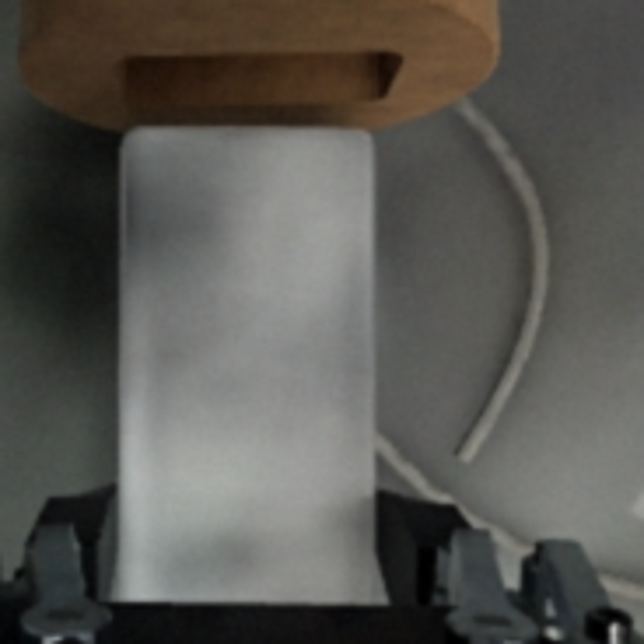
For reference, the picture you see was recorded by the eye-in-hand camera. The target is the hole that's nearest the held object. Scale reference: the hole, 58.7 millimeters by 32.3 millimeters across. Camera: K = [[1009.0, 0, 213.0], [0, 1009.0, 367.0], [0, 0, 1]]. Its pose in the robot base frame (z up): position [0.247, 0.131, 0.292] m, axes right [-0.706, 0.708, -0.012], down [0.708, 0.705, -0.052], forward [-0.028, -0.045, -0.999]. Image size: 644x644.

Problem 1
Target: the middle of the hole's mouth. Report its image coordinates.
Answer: [256, 80]
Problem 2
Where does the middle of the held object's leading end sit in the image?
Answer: [246, 139]
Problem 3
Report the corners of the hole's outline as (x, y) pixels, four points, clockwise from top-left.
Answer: [110, 56], [409, 49], [383, 101], [126, 107]
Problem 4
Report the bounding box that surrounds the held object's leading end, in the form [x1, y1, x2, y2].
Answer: [126, 122, 372, 154]
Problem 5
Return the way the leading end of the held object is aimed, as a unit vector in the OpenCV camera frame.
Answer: [0.01, -1.00, 0.03]
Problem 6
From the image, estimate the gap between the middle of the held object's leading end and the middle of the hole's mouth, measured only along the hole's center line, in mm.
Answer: 7.5
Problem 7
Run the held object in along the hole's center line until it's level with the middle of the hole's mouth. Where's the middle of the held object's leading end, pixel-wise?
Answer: [246, 107]
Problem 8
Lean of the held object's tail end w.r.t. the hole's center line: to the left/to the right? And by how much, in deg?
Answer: 1° left
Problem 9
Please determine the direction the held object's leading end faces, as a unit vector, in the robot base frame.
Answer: [-0.71, -0.70, 0.02]
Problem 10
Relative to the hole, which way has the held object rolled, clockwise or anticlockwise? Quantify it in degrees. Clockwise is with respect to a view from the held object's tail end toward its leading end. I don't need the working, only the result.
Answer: 1° clockwise
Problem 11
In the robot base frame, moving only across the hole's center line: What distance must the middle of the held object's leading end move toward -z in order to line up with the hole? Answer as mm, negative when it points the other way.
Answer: -18.1
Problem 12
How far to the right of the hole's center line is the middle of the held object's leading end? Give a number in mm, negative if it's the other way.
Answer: -2.5
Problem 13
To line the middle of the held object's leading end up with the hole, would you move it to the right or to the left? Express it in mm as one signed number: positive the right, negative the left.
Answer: 2.5
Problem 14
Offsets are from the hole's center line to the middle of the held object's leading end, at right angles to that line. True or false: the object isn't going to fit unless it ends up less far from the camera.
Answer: True
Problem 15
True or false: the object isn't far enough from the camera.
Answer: False
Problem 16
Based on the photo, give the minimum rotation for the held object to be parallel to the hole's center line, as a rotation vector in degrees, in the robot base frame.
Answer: [1, -1, 1]
